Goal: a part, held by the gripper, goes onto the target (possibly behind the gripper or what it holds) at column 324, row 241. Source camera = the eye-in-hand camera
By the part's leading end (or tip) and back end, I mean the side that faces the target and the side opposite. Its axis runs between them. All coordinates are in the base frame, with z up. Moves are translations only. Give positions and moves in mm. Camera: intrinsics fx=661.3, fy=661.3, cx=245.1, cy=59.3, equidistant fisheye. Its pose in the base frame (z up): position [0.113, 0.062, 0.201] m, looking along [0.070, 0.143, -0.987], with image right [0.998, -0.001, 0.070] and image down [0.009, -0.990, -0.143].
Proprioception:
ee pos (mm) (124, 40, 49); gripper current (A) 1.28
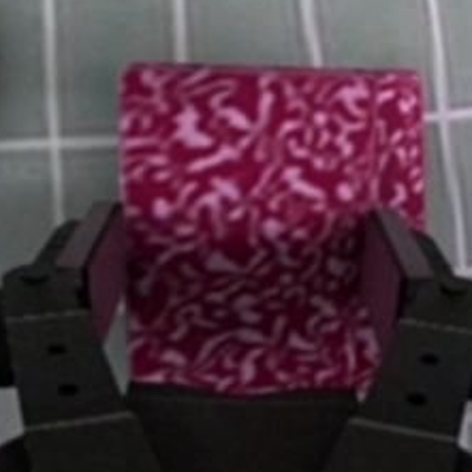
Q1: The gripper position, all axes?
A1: (124, 40, 49)
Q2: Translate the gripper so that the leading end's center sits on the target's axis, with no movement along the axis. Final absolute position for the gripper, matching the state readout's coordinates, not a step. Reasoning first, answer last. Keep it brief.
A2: Now at (124, 40, 49)
Move by (22, 0, 0)
x: 124 + 22 = 146
y: 40 + 0 = 40
z: 49 + 0 = 49
So: (146, 40, 49)
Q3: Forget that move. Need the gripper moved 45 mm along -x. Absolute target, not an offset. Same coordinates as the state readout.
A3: (79, 40, 49)
